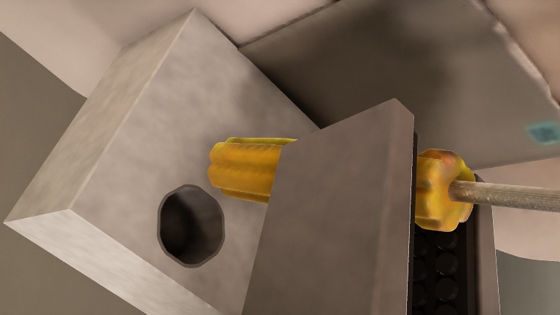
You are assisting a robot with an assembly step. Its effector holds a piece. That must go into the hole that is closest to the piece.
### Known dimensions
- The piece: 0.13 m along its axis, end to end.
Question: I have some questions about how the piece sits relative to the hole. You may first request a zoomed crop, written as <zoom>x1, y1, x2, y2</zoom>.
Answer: <zoom>90, 10, 340, 260</zoom>
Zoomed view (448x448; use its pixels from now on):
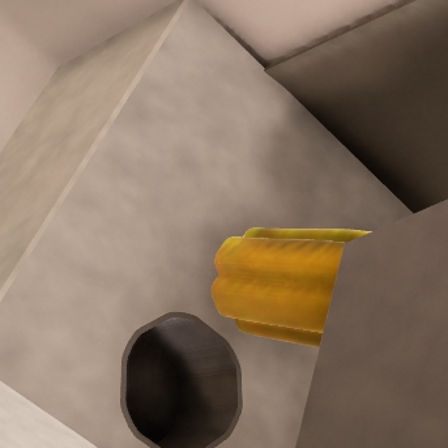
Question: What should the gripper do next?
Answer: Swing the piece's back end 10 degrees up in the image and 6 degrees away from the camera, pivoting on its leading end. Move the piece 11.4 mm down in the image. Then slide it straight in.
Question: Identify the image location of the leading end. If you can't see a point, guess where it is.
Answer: (248, 278)
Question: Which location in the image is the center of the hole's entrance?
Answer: (184, 384)
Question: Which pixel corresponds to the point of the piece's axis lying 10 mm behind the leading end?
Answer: (297, 283)
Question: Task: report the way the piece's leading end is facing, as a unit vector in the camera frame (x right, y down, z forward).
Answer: [-0.61, -0.04, 0.79]
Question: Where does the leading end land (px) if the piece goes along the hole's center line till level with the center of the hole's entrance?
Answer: (158, 299)
